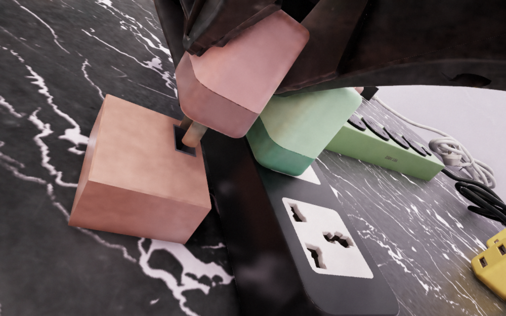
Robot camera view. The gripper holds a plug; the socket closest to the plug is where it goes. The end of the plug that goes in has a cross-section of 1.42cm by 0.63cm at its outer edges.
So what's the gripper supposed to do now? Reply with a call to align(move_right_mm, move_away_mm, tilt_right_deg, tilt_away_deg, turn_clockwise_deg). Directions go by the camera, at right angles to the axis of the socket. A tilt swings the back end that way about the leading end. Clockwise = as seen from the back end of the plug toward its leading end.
align(-0.1, 0.0, -1, -6, -2)
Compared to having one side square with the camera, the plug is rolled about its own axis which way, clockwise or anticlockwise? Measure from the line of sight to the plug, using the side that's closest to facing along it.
anticlockwise
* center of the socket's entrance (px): [184, 140]
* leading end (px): [186, 137]
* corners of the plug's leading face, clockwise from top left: [178, 125], [191, 131], [194, 149], [180, 143]
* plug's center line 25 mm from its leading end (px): [216, 87]
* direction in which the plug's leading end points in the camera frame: [-0.55, 0.75, 0.37]
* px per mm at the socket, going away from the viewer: 1.2
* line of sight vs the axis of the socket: 58 degrees
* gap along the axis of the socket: 2 mm
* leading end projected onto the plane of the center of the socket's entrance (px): [184, 140]
